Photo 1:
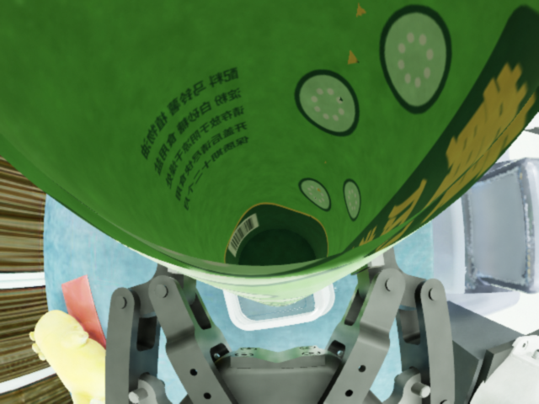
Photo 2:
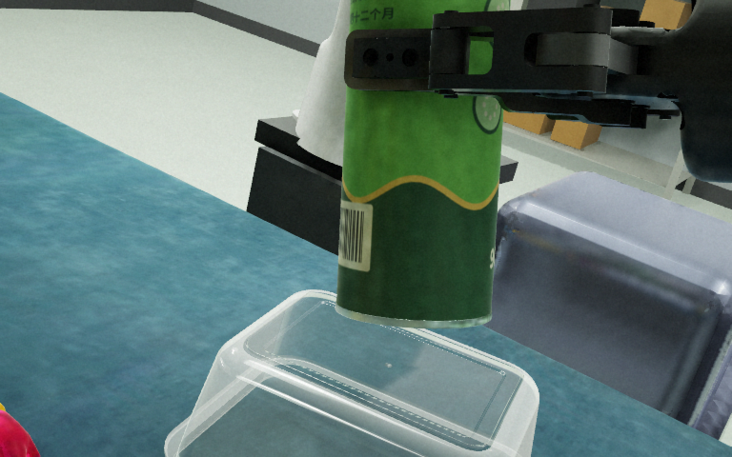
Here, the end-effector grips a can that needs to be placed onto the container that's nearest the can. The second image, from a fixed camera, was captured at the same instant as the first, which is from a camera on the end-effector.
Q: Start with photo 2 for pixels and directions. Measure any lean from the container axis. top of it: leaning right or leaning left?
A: left
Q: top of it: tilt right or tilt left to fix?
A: right
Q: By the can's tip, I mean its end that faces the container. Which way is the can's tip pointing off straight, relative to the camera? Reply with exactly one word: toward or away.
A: toward
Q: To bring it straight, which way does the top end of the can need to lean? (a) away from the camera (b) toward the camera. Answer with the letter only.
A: b
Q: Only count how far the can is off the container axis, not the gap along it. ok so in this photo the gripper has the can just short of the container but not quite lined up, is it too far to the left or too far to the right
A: too far to the right
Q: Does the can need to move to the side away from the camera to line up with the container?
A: No
